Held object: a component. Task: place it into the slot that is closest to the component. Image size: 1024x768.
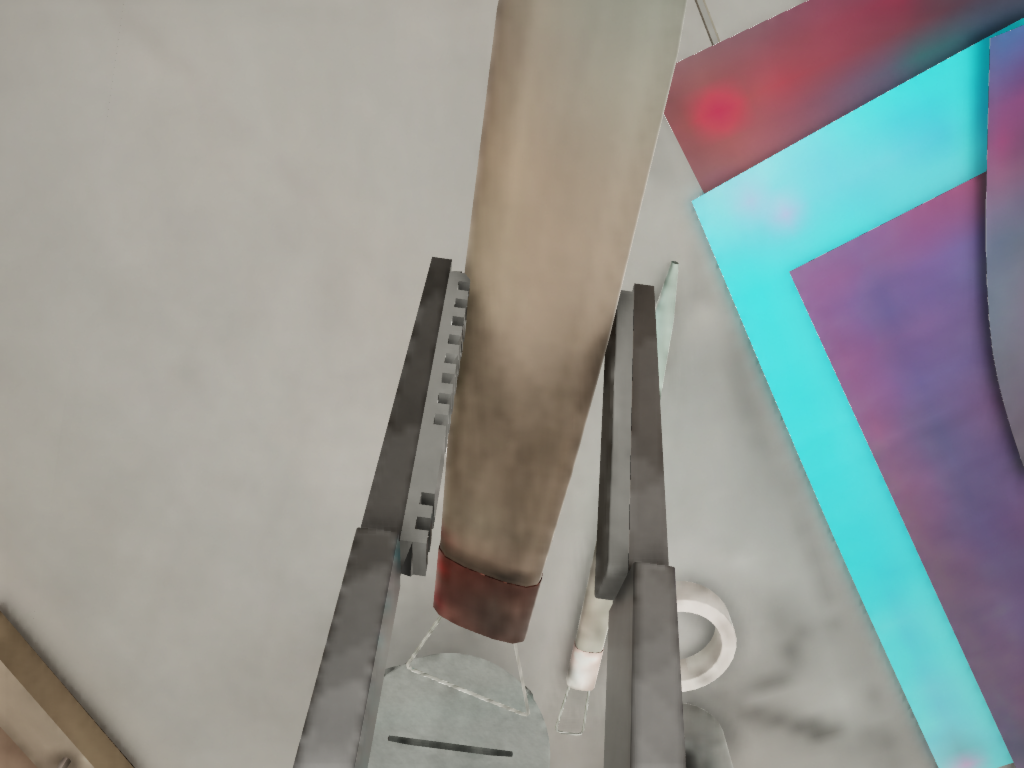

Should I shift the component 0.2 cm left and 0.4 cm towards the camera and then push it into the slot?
No. Roll the component 15 degrees counterclockwise, as seen from its tail end. Then make that move, and slide it straight in.

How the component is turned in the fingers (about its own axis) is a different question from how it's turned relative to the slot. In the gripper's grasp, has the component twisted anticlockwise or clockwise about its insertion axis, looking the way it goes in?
Clockwise

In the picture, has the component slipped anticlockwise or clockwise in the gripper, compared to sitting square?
clockwise

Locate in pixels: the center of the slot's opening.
(450, 746)

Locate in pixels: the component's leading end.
(466, 692)

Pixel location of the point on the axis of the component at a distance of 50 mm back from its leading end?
(481, 614)

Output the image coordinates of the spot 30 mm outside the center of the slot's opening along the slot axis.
(457, 709)

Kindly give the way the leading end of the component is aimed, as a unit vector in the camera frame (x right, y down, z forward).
[-0.12, 0.68, 0.72]

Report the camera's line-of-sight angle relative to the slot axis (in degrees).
21 degrees

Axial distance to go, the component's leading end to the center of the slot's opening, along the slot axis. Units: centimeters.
3.4 cm

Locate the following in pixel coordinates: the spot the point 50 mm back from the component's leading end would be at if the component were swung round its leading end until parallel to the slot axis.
(481, 613)

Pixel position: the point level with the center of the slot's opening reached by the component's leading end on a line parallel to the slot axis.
(458, 735)
